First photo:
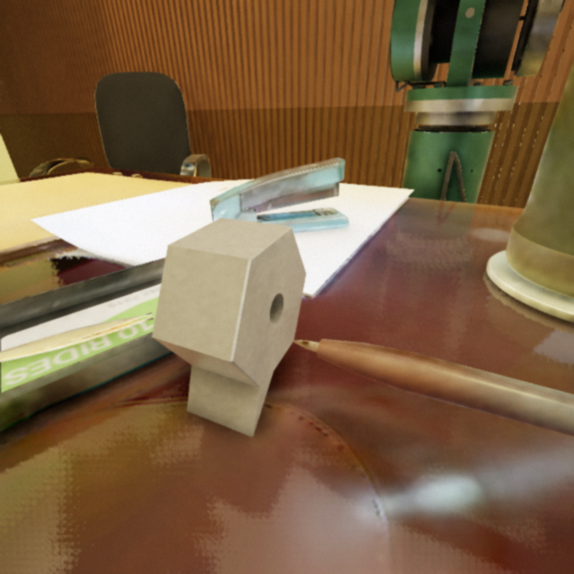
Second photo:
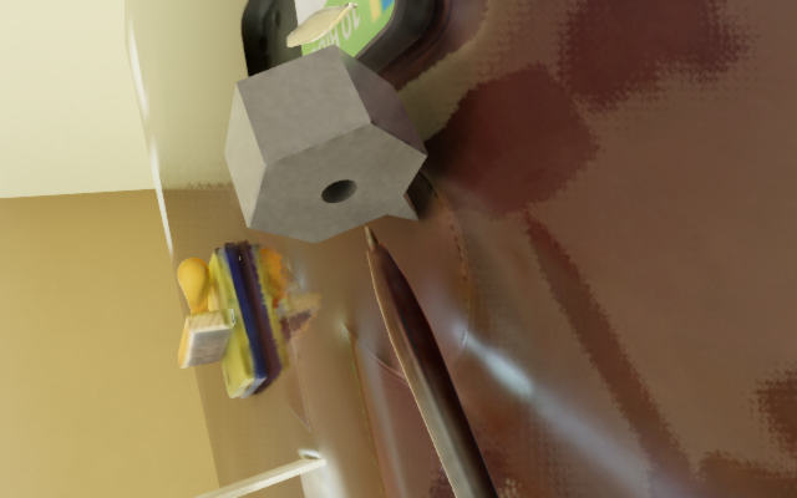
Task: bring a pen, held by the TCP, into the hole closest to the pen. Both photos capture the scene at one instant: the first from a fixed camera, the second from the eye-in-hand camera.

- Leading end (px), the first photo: (294, 341)
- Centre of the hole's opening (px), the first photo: (277, 308)
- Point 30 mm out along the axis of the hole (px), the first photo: (372, 330)
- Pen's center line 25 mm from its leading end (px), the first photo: (376, 362)
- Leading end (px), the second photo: (365, 223)
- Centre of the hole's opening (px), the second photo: (339, 191)
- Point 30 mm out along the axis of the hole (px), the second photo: (378, 287)
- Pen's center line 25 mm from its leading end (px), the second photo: (398, 302)
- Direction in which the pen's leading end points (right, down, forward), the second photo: [-0.36, -0.84, 0.40]
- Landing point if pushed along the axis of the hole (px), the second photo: (356, 200)
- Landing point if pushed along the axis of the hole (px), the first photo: (270, 335)

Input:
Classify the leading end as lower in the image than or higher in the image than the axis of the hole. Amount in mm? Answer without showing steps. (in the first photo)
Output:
8.5 mm lower

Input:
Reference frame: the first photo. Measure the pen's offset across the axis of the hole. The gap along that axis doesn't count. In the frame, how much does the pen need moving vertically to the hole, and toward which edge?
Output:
8.5 mm, toward the top edge

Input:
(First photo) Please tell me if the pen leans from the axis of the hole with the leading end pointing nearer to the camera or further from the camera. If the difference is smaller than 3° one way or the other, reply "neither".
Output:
neither

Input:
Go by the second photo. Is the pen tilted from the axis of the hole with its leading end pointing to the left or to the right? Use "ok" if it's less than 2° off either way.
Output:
ok
